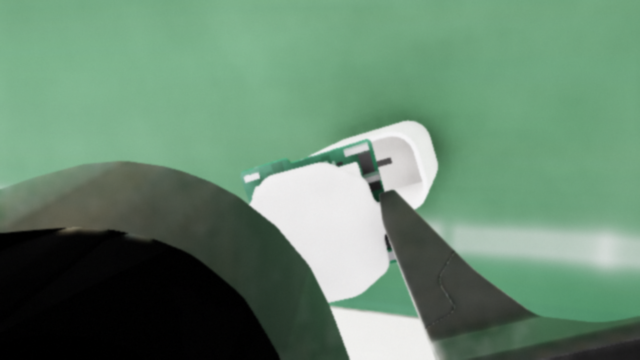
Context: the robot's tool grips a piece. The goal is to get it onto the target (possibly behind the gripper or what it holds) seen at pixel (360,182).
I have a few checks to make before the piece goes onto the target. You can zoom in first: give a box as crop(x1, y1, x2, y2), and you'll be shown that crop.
crop(200, 10, 550, 360)
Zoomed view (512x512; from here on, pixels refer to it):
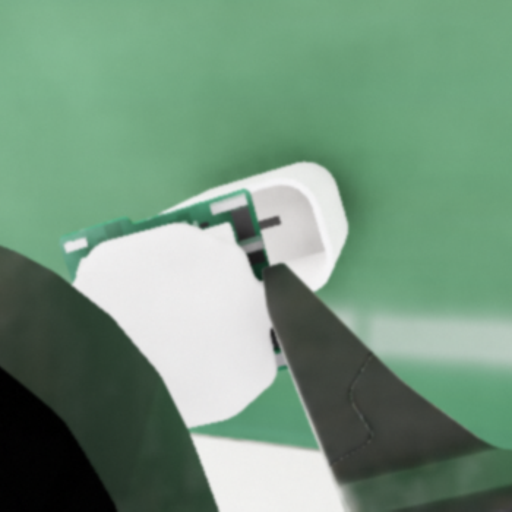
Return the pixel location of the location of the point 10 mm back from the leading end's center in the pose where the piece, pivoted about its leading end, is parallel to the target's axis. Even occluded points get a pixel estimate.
(164, 322)
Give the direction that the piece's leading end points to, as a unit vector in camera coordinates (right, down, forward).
[0.07, -0.31, 0.95]
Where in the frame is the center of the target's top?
(235, 252)
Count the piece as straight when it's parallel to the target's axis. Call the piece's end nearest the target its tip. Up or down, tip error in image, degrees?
Up 7°
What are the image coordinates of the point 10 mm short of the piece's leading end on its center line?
(177, 329)
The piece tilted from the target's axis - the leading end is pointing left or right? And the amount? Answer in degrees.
Left, 13°
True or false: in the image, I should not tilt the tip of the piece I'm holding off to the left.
True
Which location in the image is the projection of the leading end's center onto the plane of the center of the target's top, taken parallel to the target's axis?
(226, 264)
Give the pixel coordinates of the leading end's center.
(181, 307)
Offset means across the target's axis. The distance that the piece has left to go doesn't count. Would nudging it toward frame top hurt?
No
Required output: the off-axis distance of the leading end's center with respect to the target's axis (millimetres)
3.7 mm
